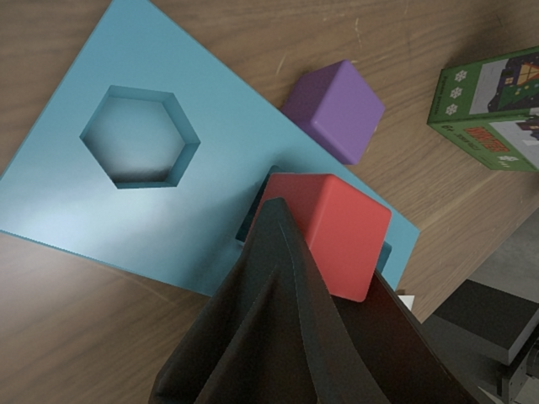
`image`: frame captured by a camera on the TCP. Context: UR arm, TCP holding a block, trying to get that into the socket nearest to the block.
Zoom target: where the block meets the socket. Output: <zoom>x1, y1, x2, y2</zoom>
<zoom>180, 120, 420, 360</zoom>
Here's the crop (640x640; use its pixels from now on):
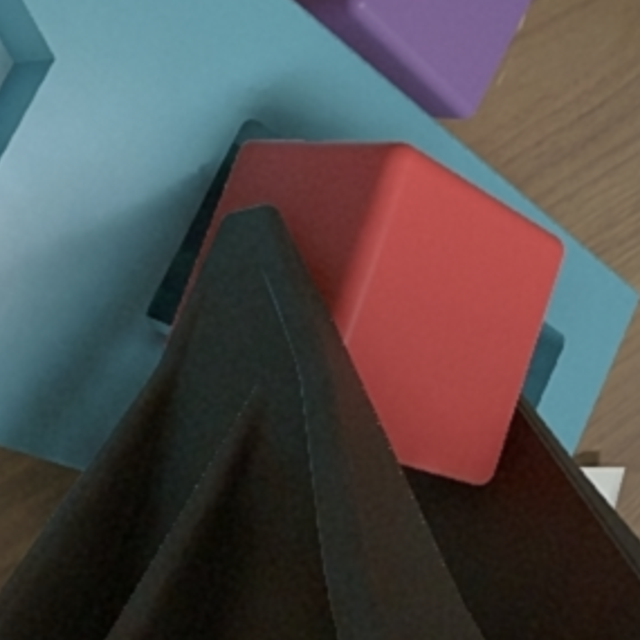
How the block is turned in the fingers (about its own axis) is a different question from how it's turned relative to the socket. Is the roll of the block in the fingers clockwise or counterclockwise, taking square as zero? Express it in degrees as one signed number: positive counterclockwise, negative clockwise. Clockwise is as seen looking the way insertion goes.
2
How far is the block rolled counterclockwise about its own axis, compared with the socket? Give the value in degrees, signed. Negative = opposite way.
5
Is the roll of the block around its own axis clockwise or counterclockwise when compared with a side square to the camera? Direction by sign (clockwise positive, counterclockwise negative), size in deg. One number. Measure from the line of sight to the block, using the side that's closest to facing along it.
6
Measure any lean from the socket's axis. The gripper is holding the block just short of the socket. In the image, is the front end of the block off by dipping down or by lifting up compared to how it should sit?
down
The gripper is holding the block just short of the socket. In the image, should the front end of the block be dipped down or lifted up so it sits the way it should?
up
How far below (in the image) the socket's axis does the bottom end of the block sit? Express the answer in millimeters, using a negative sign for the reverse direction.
3
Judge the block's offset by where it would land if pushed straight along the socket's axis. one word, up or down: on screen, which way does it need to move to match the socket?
up
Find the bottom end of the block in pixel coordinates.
(284, 280)
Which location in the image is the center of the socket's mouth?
(278, 263)
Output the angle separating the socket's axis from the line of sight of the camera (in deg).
36
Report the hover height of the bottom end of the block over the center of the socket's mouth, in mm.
4
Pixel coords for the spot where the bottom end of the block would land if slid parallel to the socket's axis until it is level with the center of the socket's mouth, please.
(273, 275)
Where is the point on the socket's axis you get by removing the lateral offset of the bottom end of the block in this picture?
(289, 267)
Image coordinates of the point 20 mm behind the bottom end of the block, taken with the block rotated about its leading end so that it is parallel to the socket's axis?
(353, 306)
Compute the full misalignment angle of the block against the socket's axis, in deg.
3
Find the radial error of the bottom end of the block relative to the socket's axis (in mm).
3
